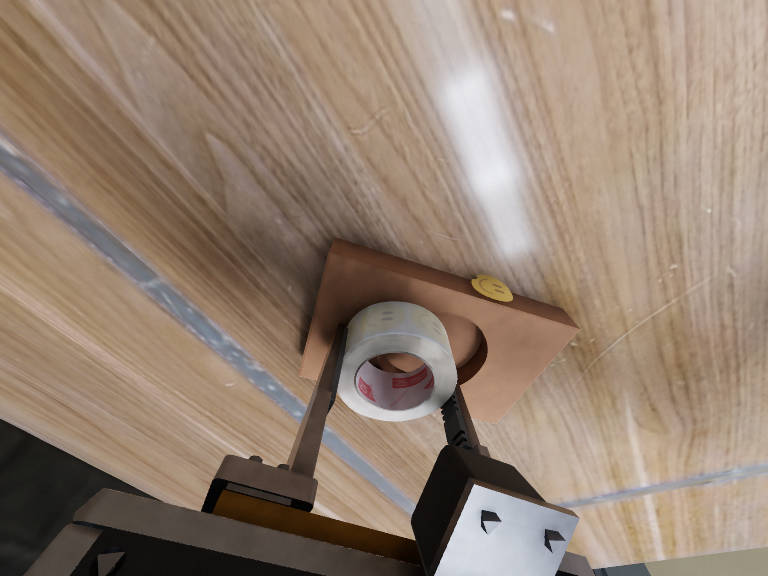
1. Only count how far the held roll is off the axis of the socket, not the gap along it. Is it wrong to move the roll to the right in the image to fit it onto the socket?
No

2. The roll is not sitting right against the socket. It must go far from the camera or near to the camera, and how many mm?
Far from the camera, by 12.5 mm.

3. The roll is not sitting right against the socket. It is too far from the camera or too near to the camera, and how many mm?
Too near to the camera, by 12.5 mm.
